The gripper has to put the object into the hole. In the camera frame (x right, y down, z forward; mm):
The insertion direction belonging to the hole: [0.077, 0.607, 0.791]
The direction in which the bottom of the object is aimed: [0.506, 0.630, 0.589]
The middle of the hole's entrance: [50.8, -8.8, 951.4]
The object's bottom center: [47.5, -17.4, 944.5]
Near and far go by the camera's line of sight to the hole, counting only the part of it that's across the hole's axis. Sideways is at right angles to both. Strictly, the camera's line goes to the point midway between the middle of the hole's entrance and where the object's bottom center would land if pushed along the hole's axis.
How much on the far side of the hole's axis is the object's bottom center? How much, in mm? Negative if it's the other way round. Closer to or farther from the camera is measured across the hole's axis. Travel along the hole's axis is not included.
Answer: 3

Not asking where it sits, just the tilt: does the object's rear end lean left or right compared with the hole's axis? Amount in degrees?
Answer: 26° left

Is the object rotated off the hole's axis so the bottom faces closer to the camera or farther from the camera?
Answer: closer

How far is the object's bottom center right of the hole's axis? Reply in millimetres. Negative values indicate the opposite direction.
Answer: -2
